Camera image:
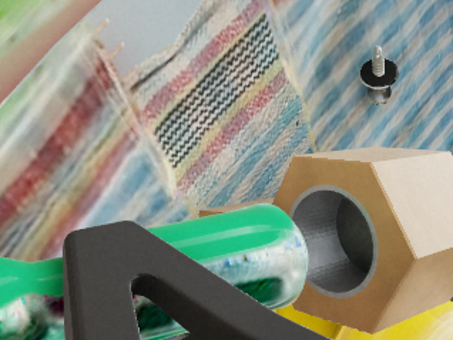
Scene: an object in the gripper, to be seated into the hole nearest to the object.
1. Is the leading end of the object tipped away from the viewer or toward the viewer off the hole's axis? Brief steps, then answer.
Leading end at [285, 251]
50 mm back along its center line: [93, 293]
If it were straight, that would be at [104, 296]
The difference has a component of 11.8 px away from the viewer
At about 2.78 px/mm, that's 11.8 / 2.78 = 4.2 mm
Its tail end leans asin(4.2 / 50) = 5° that way, so its leading end points toward the viewer
Final answer: toward
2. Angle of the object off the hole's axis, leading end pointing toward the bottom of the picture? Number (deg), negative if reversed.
1
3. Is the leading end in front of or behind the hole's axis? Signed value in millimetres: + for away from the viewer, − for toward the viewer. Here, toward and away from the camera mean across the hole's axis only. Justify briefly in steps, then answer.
Leading end at [285, 251], hole at [329, 241]
Gap along the axis ≈ 25.8 mm
Pushed straight in, it lands at [351, 234]
Its miss has a component of 22.9 px toward the viewer
Scale that way ≈ 3.02 px/mm
Offset = 22.9 / 3.02 = 7.6 mm
Final answer: -7.6
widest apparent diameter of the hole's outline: 105 px
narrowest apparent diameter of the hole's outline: 79 px
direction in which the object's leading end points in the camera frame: [0.81, -0.04, 0.58]
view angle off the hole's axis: 39°
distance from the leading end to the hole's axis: 7.6 mm
